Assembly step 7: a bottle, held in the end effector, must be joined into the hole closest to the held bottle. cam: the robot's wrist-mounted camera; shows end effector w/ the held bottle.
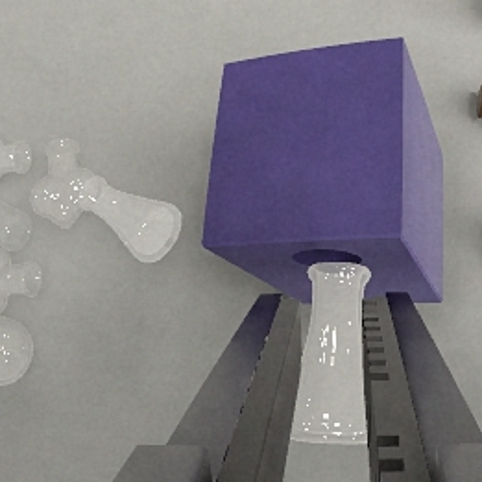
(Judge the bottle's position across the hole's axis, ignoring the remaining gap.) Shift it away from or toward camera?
Away
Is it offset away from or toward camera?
Toward
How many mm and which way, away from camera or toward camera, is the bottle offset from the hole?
4.0 mm toward the camera.
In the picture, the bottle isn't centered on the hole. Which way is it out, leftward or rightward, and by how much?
Rightward, 2.3 mm
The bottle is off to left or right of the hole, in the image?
Right
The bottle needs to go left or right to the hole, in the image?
Left
